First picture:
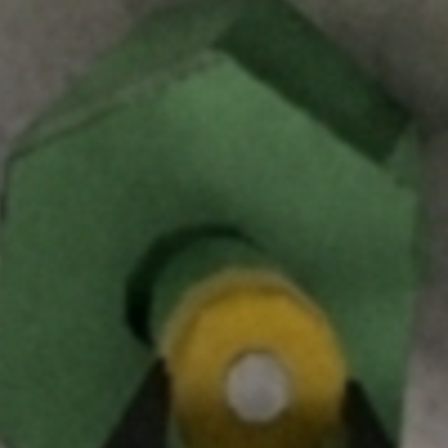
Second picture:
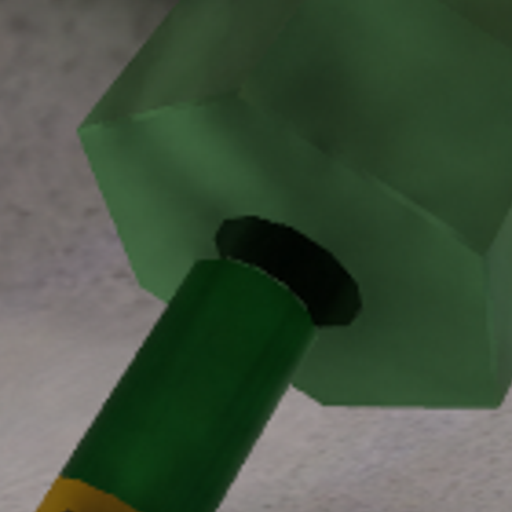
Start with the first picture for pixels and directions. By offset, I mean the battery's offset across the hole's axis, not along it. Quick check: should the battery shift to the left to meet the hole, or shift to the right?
It should shift to the left.

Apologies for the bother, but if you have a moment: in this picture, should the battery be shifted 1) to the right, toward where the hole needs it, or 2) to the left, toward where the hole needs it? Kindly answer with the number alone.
2

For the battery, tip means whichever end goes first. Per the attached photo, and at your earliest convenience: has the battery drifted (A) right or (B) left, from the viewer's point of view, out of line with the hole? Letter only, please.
A

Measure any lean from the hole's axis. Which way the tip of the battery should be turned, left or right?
It should be turned to the left.

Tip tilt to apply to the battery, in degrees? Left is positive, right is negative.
+2°

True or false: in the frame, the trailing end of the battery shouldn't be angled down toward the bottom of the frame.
False

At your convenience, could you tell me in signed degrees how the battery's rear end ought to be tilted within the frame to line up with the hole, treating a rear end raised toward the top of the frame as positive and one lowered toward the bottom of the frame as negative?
-2°

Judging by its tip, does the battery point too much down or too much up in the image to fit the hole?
down
